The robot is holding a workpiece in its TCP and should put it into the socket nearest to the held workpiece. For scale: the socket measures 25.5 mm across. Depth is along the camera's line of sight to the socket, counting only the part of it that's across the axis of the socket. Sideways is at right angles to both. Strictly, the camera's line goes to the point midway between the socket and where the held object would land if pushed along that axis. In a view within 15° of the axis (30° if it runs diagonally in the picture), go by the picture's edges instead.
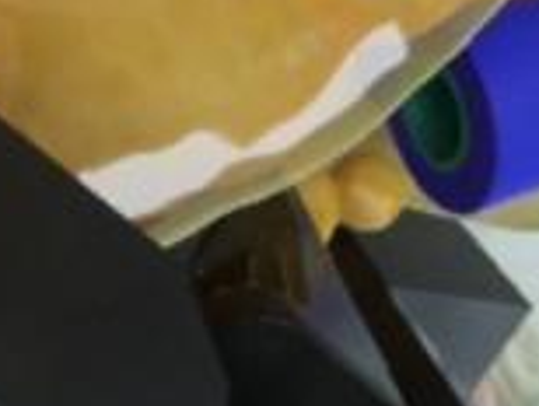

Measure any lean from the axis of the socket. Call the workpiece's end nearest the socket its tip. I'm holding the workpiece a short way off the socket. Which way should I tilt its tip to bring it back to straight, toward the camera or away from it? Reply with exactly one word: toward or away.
away
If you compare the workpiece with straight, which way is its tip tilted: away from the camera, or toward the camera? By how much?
Toward the camera, 15 degrees
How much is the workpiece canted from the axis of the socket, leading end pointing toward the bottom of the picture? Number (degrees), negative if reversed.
5
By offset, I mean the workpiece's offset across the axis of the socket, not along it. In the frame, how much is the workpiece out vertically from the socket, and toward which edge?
14.7 mm, toward the bottom edge
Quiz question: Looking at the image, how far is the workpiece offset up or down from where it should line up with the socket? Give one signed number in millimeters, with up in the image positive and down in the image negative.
-14.7 mm
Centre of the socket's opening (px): [431, 112]
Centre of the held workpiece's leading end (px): [408, 181]
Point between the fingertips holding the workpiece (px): [303, 206]
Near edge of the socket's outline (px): [456, 102]
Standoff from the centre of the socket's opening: 10.2 mm
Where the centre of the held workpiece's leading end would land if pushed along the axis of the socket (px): [442, 171]
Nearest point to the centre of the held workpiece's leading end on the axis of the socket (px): [397, 121]
